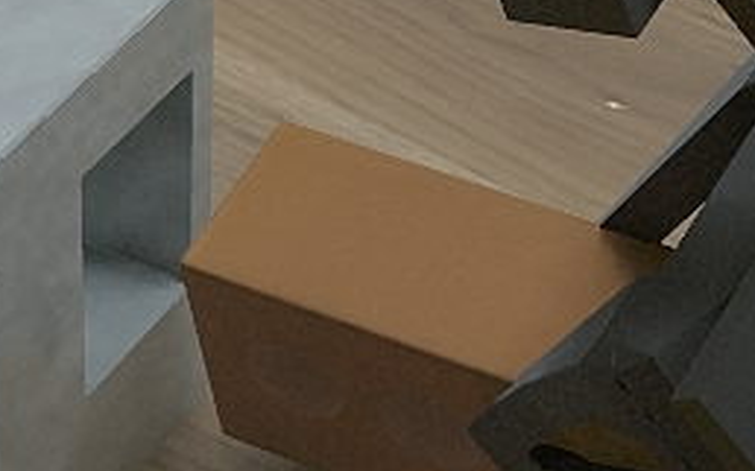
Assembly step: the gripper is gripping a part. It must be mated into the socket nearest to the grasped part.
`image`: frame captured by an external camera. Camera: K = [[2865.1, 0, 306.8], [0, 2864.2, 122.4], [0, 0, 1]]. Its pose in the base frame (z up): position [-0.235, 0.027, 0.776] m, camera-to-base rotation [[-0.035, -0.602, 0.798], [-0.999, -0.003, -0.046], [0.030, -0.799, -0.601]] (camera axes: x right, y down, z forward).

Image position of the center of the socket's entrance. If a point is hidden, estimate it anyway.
[138, 234]
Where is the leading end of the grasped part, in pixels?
[249, 278]
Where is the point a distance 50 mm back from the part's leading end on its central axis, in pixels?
[483, 360]
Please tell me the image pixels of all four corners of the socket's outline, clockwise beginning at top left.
[80, 178], [192, 68], [191, 284], [85, 398]
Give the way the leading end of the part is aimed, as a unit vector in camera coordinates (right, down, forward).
[-0.87, -0.28, 0.41]
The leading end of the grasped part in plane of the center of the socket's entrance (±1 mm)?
No
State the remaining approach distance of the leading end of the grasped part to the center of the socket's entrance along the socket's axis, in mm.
22.2 mm
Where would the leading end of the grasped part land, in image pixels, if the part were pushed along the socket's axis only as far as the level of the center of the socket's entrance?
[150, 239]
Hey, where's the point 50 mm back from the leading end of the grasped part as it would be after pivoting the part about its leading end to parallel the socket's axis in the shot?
[484, 368]
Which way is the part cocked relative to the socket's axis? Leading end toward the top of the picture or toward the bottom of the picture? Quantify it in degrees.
Down, 1 degree
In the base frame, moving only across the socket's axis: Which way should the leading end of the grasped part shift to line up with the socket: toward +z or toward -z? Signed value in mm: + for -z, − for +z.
-4.3
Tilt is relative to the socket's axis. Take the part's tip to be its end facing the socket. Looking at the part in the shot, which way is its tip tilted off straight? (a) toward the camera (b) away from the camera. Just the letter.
b
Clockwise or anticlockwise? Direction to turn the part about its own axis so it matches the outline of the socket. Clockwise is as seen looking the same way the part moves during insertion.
Clockwise
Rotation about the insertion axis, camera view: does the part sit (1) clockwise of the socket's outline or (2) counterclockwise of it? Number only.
2
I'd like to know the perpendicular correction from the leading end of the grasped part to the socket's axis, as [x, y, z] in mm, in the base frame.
[-3.5, 2.1, 4.3]
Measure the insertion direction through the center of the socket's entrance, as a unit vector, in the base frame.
[0.51, 0.86, 0.00]
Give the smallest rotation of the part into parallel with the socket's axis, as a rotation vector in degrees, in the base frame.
[2, -1, 1]
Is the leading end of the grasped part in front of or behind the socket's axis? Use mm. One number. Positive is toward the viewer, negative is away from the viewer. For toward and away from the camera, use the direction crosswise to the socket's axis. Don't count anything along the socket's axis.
-6.0
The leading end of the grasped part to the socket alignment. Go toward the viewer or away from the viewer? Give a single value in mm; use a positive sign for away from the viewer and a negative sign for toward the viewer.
-6.0
